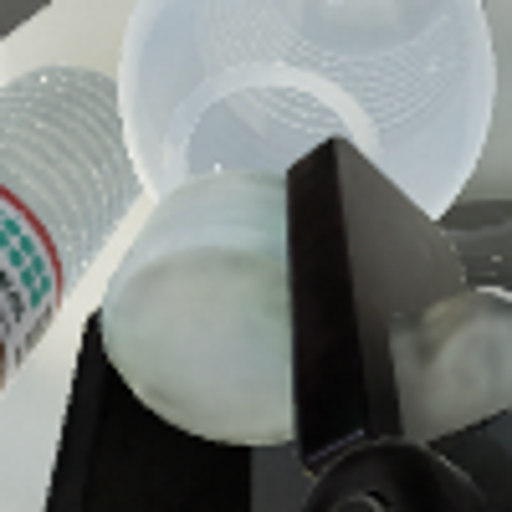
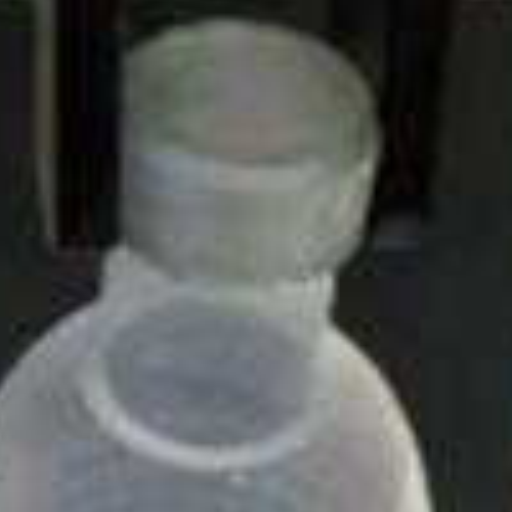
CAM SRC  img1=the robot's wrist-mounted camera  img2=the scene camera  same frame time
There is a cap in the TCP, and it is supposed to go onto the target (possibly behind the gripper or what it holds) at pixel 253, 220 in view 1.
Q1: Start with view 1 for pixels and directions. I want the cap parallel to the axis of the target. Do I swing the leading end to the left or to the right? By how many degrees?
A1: 0.3° right

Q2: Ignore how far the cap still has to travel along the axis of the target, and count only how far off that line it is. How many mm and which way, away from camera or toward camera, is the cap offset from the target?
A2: 3.1 mm away from the camera.

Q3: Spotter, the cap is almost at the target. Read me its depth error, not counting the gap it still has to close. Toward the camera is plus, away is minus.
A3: -3.1 mm

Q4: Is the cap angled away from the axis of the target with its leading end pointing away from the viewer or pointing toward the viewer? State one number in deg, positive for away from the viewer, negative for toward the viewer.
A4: -0.4
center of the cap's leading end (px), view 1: (253, 276)
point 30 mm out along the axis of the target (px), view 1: (189, 378)
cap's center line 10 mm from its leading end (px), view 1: (235, 327)
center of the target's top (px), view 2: (219, 272)
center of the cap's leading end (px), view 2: (233, 200)
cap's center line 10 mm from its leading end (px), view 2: (242, 124)
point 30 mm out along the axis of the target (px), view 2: (245, 34)
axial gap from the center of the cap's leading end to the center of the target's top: 6.7 mm
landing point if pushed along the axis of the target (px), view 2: (228, 248)
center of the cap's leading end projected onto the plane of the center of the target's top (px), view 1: (263, 247)
